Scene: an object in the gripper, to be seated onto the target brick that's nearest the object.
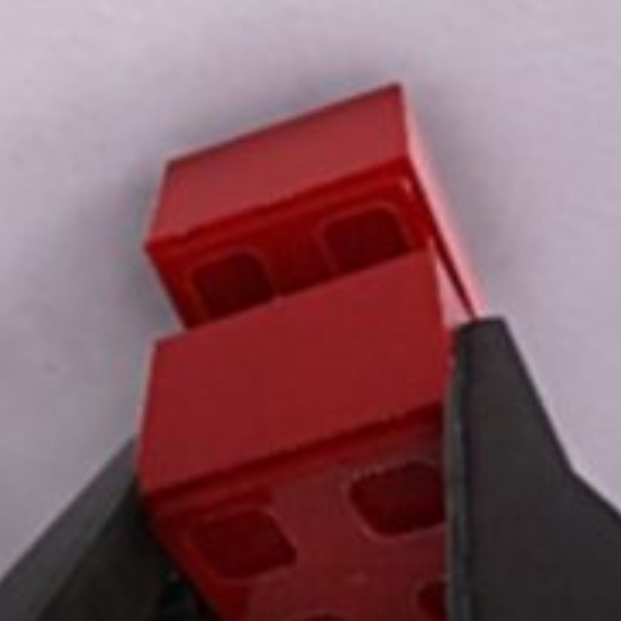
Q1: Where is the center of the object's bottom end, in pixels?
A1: (349, 397)
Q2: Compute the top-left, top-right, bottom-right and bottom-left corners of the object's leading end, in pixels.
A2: (149, 342), (432, 245), (539, 450), (278, 527)
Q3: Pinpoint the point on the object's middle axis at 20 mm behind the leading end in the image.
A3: (356, 566)
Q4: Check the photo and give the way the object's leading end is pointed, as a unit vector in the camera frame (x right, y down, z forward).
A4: [0.03, -0.48, 0.88]
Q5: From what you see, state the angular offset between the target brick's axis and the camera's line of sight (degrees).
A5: 35.3°
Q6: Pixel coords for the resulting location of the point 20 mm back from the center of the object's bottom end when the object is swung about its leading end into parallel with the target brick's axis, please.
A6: (352, 543)
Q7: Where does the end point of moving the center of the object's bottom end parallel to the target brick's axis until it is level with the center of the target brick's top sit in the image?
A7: (348, 357)
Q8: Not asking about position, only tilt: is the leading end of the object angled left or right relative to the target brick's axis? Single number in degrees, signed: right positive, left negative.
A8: -1.0
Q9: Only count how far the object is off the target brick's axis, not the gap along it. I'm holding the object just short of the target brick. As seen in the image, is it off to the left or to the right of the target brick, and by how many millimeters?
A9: To the right, 2.5 mm
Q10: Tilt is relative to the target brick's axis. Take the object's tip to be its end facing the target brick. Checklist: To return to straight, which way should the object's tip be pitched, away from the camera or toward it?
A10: The tip should be pitched 8.5° away from the camera.
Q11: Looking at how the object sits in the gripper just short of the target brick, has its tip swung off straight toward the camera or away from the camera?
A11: Its tip has swung 8.5° toward the camera.
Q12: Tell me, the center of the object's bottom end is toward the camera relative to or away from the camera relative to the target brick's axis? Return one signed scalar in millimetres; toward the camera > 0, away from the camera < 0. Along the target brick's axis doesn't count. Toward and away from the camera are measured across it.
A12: -4.0
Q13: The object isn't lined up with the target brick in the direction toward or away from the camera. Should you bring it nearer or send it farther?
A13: Nearer
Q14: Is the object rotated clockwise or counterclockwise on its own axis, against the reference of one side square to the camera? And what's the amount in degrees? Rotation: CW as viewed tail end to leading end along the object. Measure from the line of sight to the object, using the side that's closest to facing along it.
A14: Counterclockwise, 21.9°
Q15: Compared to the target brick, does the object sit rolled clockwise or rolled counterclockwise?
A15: Counterclockwise
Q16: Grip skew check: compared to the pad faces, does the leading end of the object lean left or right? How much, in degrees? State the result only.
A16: Right, 0.8°
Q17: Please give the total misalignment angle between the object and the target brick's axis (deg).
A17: 8.5°
